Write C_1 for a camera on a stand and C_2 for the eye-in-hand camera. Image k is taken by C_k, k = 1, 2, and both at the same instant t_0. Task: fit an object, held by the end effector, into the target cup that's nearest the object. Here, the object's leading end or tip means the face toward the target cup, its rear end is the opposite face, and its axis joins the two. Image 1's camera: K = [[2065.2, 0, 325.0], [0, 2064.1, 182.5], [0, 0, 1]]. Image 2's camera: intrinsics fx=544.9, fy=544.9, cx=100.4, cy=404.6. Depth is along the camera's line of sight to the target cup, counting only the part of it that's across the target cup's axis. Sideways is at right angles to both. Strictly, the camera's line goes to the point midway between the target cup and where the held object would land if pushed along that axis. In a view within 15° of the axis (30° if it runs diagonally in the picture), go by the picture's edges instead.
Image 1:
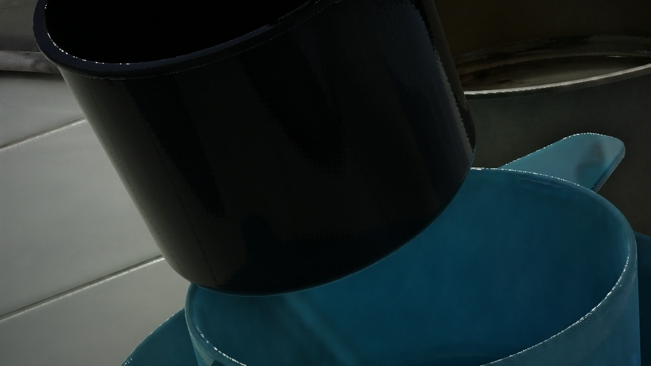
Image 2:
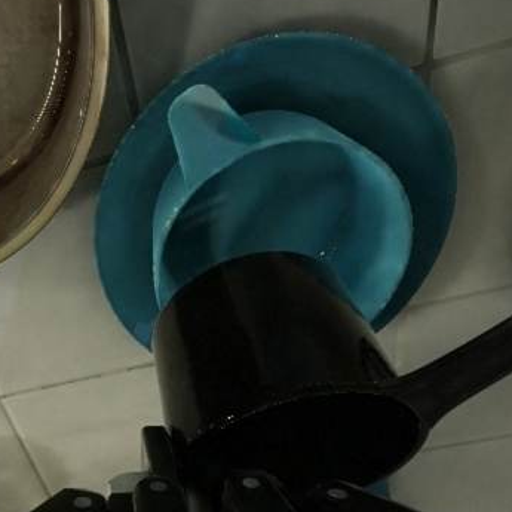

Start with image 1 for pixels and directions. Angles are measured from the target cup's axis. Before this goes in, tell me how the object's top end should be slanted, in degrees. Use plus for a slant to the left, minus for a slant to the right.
-11°
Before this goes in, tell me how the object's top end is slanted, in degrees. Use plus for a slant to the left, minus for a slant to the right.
+11°
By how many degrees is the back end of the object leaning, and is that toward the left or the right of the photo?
11°, toward the left.
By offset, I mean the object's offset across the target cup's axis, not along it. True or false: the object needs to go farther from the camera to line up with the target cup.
False
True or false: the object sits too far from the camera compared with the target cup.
True
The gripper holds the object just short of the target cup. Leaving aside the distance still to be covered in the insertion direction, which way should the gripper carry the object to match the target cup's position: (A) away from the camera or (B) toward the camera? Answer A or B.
B
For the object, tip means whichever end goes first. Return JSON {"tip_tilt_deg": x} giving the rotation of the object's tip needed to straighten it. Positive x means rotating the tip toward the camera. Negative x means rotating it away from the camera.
{"tip_tilt_deg": 8}
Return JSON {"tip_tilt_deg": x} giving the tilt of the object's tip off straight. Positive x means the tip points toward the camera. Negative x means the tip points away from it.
{"tip_tilt_deg": -8}
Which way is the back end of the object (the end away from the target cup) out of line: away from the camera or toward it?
Toward it
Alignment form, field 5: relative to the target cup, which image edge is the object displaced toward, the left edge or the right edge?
Left edge
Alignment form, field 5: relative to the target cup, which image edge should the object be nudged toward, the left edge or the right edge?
Right edge
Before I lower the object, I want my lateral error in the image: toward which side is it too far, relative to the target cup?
The left.
